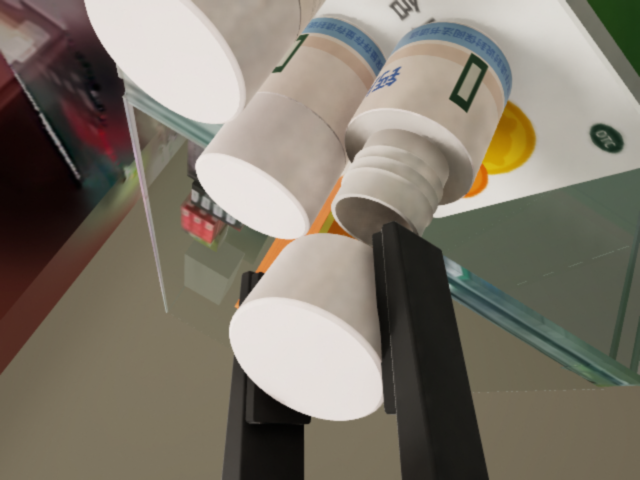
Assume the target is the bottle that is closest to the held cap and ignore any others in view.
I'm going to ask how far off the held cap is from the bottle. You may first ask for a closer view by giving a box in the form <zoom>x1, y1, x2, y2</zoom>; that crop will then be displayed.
<zoom>120, 140, 460, 480</zoom>
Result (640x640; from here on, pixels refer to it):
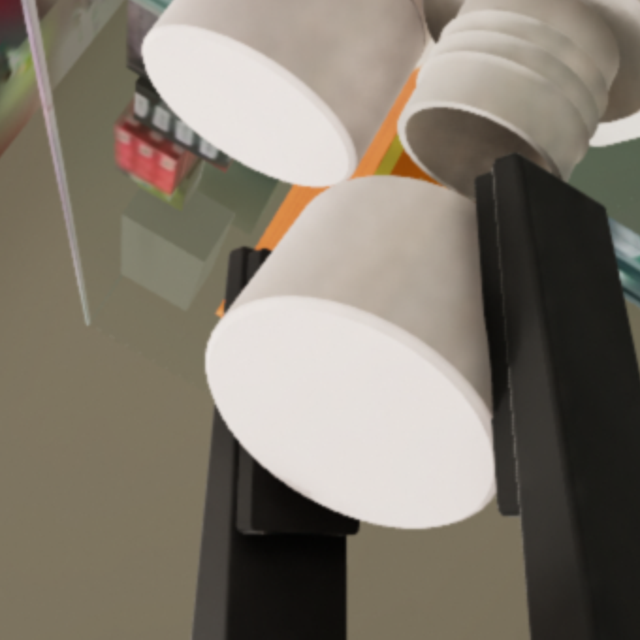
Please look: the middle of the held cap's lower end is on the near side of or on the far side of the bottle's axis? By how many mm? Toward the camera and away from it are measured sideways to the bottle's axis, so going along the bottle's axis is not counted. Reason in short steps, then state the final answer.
Leading end at x=415, y=289, bottle at x=477, y=160
Gap along the axis ≈ 18.5 mm
Pushed straight on, it lands at x=466, y=188
Its miss has a component of 30.5 px to the far side
Scale that way ≈ 3.09 px/mm
Offset = 30.5 / 3.09 = 9.9 mm
=> 9.9 mm to the far side
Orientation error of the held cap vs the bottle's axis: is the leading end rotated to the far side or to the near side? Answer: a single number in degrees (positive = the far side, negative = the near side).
+24
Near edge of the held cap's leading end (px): x=464, y=194
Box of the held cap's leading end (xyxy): [293, 174, 552, 388]
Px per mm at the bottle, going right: 6.9
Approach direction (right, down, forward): [0.44, -0.80, 0.41]
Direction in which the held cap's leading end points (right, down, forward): [0.37, -0.55, 0.75]
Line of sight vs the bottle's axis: 61°
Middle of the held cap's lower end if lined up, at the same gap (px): x=424, y=266
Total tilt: 24°
